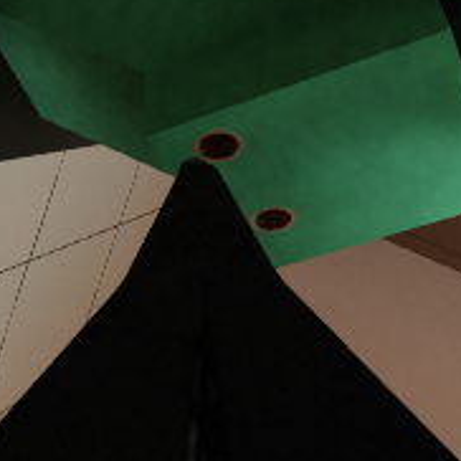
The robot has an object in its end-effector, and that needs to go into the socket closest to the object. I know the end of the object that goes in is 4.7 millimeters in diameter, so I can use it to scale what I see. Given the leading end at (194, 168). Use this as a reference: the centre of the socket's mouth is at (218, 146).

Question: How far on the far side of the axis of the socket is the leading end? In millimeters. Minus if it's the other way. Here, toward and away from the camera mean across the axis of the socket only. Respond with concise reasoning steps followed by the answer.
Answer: Leading end at (194, 168), socket at (218, 146)
Gap along the axis ≈ 2.6 mm
Pushed straight in, it lands at (194, 155)
Its miss has a component of 7.5 px farther from the camera
Scale that way ≈ 4.02 px/mm
Offset = 7.5 / 4.02 = 1.9 mm
=> 1.9
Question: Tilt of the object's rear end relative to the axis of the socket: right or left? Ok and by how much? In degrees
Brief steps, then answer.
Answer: Leading end at (194, 168)
10 mm back along its center line: (195, 207)
If it were straight, that would be at (197, 223)
The difference has a component of 0.6 px left
At about 6.91 px/mm, that's 0.6 / 6.91 = 0.1 mm
Its rear end leans asin(0.1 / 10) = 1° that way, so its leading end points right
=> left, 1 deg
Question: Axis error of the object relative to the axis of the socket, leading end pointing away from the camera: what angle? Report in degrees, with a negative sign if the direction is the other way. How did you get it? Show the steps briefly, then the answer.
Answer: Leading end at (194, 168)
10 mm back along its center line: (195, 207)
If it were straight, that would be at (197, 223)
The difference has a component of 13.1 px closer to the camera
At about 3.97 px/mm, that's 13.1 / 3.97 = 3.3 mm
Its rear end leans asin(3.3 / 10) = 19° that way, so its leading end points farther from the camera
=> 19
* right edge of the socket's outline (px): (239, 145)
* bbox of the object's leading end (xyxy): [179, 155, 210, 181]
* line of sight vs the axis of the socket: 51 deg
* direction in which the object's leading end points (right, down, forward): [-0.05, -0.40, 0.91]
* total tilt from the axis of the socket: 19 deg
